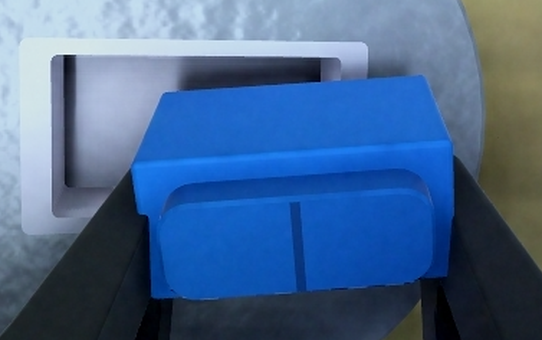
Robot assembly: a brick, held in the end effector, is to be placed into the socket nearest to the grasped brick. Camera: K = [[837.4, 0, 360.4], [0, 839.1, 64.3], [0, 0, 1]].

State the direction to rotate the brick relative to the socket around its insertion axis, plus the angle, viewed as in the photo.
clockwise, 7°
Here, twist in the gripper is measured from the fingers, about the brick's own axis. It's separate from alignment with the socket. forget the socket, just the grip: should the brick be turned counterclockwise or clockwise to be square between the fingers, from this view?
clockwise
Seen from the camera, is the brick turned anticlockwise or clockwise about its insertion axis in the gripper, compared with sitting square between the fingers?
Anticlockwise
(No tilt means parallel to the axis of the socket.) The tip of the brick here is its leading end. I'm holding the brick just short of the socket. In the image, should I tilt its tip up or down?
Down
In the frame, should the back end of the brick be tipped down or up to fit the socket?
up
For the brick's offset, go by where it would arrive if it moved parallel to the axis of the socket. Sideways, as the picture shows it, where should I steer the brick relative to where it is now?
Further left
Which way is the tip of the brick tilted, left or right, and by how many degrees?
Right, 9 degrees
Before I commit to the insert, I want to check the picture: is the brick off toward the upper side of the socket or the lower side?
It's off toward the upper side in the picture.
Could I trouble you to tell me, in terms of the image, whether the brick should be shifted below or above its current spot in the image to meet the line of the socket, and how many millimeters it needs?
Below, 0.6 mm
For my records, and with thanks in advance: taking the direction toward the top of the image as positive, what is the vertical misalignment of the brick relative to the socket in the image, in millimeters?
+0.6 mm
